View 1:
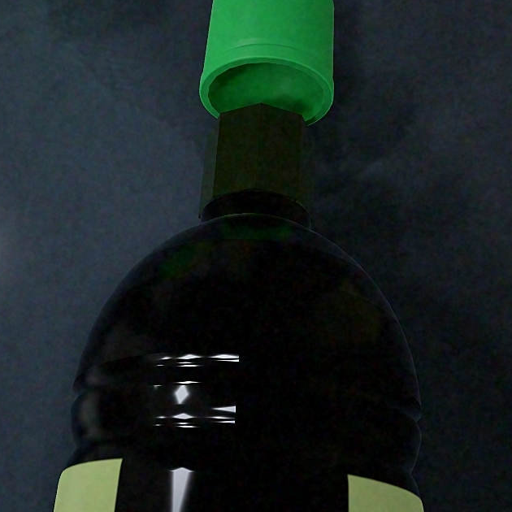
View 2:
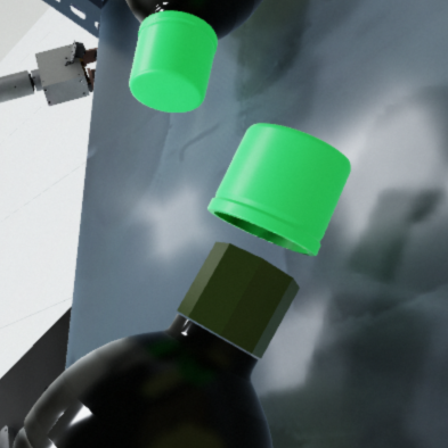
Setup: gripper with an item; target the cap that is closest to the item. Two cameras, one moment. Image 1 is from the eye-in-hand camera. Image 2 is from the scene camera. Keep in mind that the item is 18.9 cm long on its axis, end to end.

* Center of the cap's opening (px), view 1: [265, 98]
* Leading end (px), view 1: [260, 139]
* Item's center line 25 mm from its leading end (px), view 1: [254, 233]
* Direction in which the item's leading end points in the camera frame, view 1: [0.08, -0.91, 0.40]
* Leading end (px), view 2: [257, 264]
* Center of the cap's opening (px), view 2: [260, 232]
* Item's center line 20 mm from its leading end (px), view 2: [221, 329]
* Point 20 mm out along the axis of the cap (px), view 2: [228, 301]
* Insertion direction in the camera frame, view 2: [0.42, -0.91, 0.02]
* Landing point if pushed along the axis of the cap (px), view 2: [269, 238]
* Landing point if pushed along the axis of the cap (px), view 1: [263, 109]
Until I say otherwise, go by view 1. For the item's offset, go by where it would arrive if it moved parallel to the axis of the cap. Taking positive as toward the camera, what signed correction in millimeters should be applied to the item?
+5 mm
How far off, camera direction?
5 mm too far from the camera.
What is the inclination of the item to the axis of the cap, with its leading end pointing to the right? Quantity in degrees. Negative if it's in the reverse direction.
-0.9
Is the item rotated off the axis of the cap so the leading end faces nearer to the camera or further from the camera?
Further
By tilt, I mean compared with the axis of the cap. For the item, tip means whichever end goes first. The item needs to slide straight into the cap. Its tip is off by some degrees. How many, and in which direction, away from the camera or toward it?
7.4 degrees, away from the camera.
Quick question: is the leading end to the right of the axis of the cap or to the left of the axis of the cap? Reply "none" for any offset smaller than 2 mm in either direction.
none
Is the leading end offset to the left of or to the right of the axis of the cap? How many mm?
0 mm
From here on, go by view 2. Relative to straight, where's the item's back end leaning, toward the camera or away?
It's leaning toward the camera.
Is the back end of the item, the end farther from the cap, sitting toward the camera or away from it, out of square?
Toward the camera
